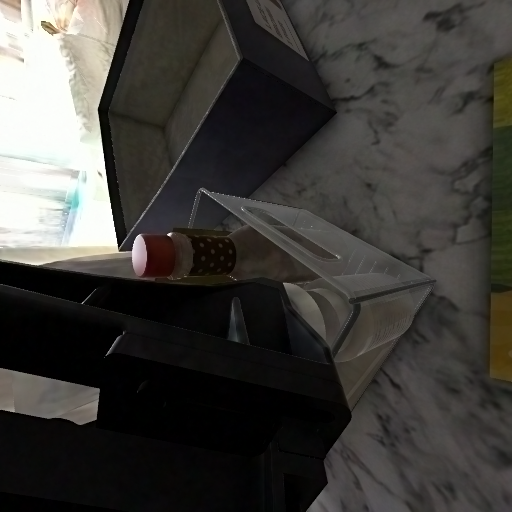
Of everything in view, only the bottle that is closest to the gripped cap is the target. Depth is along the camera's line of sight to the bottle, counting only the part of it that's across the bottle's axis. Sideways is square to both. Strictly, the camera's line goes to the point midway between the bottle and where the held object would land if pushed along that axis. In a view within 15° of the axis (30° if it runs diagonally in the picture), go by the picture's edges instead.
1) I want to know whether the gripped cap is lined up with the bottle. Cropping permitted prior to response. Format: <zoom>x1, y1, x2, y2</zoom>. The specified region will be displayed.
<zoom>240, 270, 370, 400</zoom>
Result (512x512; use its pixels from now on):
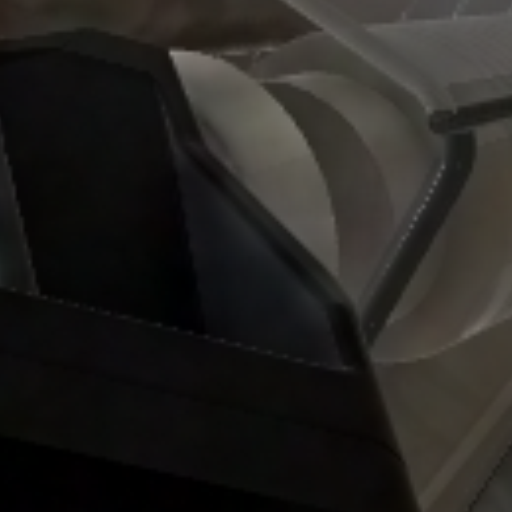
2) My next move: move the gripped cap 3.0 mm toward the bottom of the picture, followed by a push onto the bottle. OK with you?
No. Swing the gripped cap's tail end 4° toward the top of the picture, pivoting on its leading end. Then make that move, and guide it straight on.
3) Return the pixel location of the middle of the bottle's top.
(275, 213)
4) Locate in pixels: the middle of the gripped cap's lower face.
(195, 213)
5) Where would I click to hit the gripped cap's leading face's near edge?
(327, 176)
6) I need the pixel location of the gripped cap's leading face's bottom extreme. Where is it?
(250, 382)
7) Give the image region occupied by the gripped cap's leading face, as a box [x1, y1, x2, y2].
[77, 50, 341, 381]
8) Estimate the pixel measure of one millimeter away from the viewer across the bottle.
5.2
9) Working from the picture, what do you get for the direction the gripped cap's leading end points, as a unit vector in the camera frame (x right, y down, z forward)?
[0.71, -0.06, 0.70]
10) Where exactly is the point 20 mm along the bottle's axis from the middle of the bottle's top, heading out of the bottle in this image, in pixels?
(187, 238)
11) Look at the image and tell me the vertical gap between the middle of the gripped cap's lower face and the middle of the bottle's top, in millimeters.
17.1
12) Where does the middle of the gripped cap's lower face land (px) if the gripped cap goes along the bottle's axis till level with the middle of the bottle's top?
(269, 194)
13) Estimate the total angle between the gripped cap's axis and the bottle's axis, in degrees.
4
